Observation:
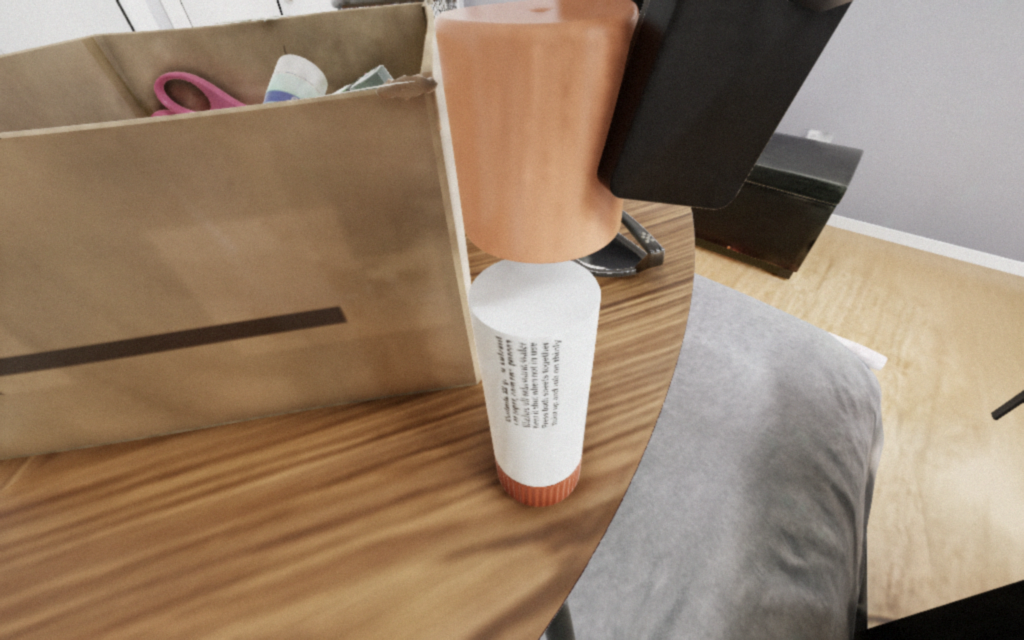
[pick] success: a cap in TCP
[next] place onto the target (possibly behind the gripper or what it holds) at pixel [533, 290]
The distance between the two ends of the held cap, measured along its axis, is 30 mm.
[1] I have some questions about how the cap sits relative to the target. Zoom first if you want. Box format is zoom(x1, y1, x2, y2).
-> zoom(260, 0, 860, 600)
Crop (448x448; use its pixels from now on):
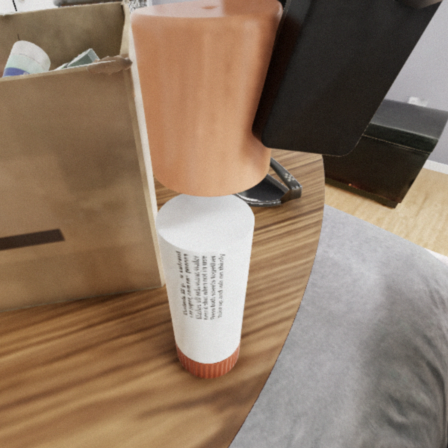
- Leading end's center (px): (209, 163)
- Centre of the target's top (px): (204, 216)
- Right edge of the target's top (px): (254, 215)
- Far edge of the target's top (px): (204, 189)
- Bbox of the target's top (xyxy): [155, 189, 255, 251]
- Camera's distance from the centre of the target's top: 8.1 cm
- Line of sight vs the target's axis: 52°
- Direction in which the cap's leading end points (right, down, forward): [0.05, 0.72, 0.69]
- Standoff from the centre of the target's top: 15.3 mm
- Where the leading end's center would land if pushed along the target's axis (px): (210, 214)
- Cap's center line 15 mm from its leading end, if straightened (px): (209, 97)
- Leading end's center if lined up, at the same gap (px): (203, 166)
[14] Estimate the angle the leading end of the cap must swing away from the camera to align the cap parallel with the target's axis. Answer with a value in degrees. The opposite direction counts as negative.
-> -1
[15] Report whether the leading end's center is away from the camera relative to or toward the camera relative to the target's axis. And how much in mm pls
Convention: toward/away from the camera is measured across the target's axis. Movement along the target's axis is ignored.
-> 0.9 mm away
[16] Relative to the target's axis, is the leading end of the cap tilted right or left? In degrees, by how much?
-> 1° left
